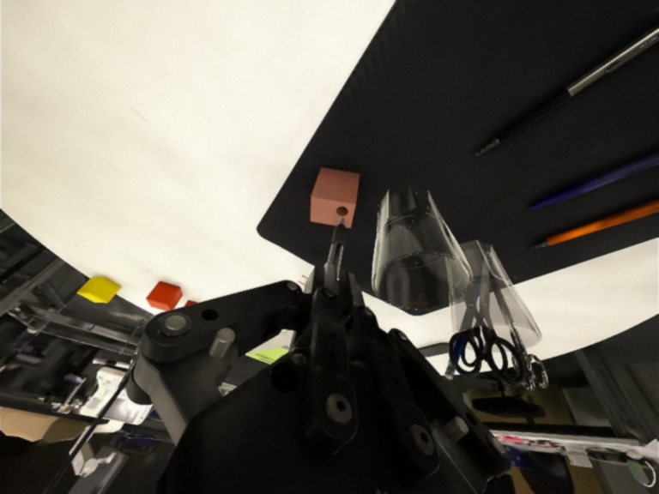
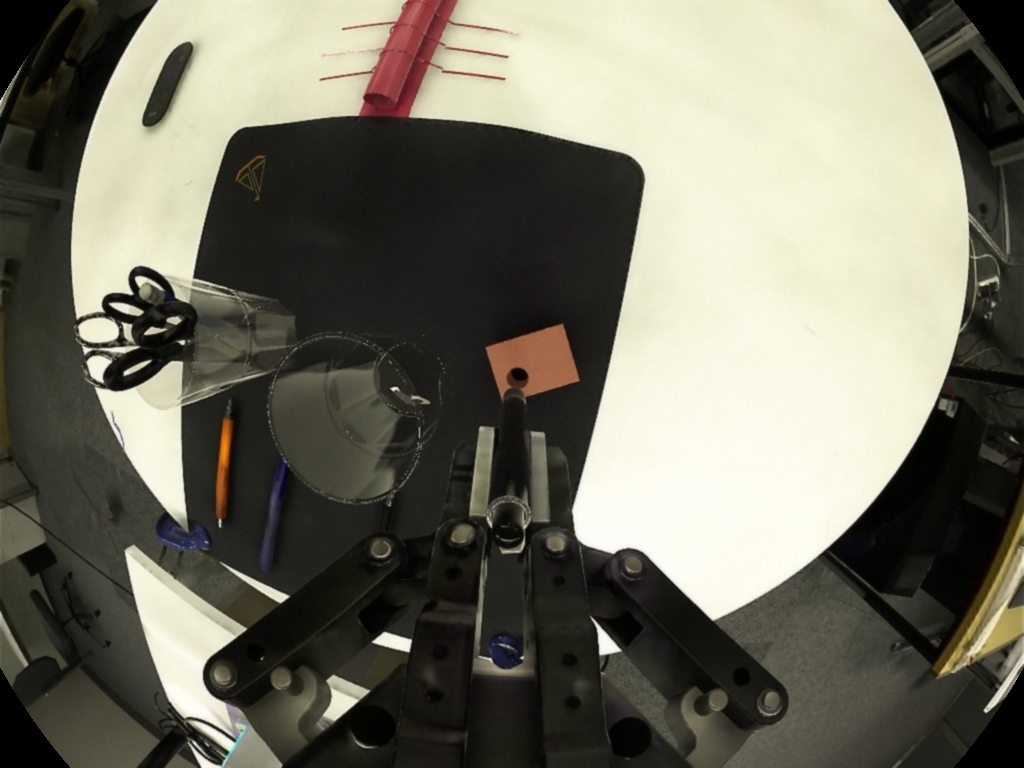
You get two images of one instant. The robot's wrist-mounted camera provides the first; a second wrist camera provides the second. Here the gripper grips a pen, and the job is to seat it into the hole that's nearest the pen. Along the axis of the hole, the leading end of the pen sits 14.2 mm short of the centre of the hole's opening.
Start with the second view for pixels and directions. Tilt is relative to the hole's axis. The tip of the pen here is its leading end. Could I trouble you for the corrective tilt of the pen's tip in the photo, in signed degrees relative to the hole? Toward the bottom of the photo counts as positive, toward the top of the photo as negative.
+5°
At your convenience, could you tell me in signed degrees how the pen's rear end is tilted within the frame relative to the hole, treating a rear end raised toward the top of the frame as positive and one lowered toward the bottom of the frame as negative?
-5°
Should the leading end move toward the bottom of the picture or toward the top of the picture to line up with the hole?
Up
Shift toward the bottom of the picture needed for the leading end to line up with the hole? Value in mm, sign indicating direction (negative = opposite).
-4.1
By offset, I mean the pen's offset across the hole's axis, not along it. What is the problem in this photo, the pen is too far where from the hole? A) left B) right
A
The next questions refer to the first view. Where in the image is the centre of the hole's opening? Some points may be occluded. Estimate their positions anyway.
[342, 211]
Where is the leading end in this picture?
[342, 218]
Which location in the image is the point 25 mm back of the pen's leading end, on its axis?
[339, 235]
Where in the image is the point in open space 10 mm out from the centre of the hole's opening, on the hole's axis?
[340, 217]
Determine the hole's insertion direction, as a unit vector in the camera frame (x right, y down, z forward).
[0.16, -0.74, 0.65]
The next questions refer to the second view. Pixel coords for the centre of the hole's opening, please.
[517, 378]
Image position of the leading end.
[514, 389]
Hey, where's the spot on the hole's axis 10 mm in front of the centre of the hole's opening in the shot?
[516, 380]
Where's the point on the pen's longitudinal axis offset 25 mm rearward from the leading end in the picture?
[514, 401]
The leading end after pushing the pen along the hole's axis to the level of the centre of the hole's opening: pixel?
[516, 385]
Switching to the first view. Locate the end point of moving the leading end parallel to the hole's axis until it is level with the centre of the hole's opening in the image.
[344, 208]
